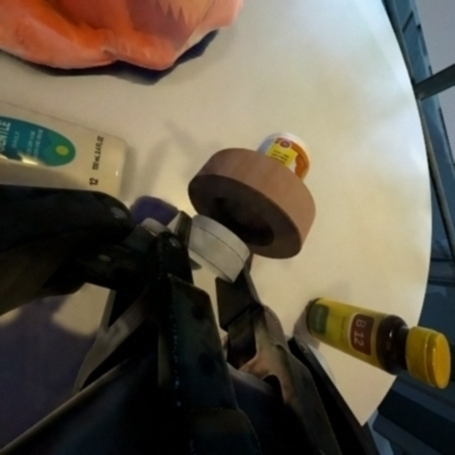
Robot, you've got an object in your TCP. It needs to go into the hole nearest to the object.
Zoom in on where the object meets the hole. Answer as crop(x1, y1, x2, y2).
crop(170, 170, 300, 300)
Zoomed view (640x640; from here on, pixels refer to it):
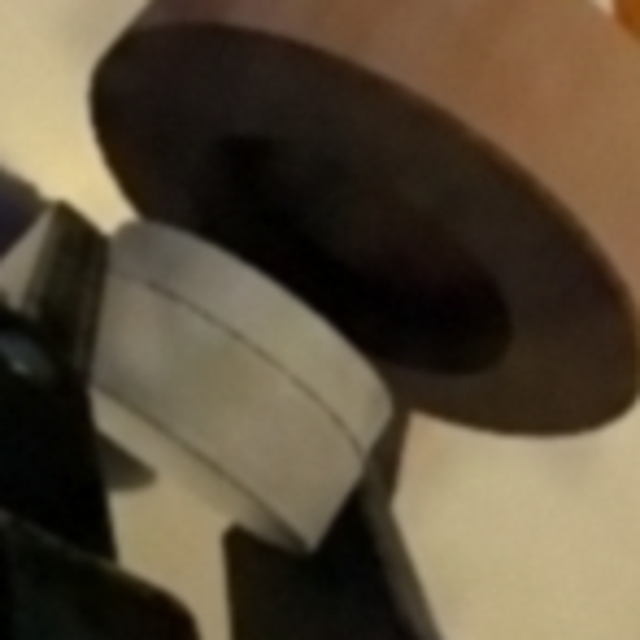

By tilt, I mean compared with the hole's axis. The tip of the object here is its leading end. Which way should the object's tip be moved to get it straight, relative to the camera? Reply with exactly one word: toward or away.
away

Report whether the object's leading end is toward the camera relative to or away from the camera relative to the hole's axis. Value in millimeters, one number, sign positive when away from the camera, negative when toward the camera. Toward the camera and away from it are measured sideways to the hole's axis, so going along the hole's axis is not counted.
2.7

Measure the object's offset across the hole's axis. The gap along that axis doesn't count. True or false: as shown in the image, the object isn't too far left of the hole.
False

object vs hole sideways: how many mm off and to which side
5.0 mm, left
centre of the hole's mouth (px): [340, 266]
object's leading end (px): [250, 326]
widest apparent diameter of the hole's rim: 372 px
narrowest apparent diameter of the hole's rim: 159 px
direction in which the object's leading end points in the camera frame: [0.54, -0.78, 0.31]
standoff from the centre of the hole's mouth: 11.5 mm
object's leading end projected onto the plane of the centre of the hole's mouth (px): [299, 251]
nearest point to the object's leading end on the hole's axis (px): [291, 344]
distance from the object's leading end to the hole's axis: 5.7 mm
